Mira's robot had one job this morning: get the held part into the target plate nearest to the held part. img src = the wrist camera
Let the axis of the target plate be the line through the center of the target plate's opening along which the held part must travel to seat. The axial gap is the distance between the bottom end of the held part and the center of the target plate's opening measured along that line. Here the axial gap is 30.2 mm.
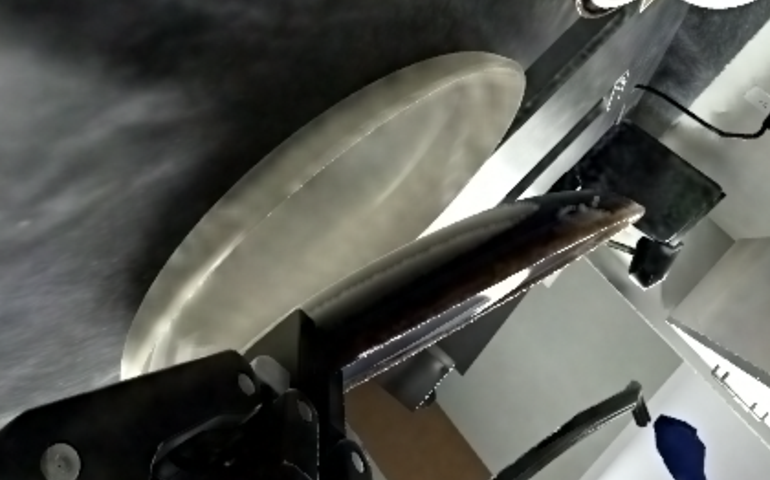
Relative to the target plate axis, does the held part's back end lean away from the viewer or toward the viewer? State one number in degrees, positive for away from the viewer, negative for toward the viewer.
-1
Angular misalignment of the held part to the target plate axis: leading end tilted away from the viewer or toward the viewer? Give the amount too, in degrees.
away, 1 degree
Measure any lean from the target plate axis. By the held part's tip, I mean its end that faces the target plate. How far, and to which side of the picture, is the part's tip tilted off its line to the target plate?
16° to the right
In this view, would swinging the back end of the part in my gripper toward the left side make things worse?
Yes
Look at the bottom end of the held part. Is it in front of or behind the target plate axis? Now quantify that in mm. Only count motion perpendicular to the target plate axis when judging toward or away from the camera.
Can't tell exactly from this view: probably between 13.0 mm in front and 4.0 mm behind. I'd look again from closer, or from another side.
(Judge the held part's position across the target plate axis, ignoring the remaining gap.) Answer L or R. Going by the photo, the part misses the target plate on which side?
R
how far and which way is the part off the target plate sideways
1.4 mm right
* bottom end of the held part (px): (408, 279)
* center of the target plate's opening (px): (366, 233)
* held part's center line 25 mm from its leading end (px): (430, 331)
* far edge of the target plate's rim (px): (391, 263)
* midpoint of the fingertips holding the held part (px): (292, 351)
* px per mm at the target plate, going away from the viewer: 0.5
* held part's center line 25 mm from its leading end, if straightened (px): (442, 321)
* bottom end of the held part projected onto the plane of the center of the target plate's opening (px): (368, 231)
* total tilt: 16 degrees
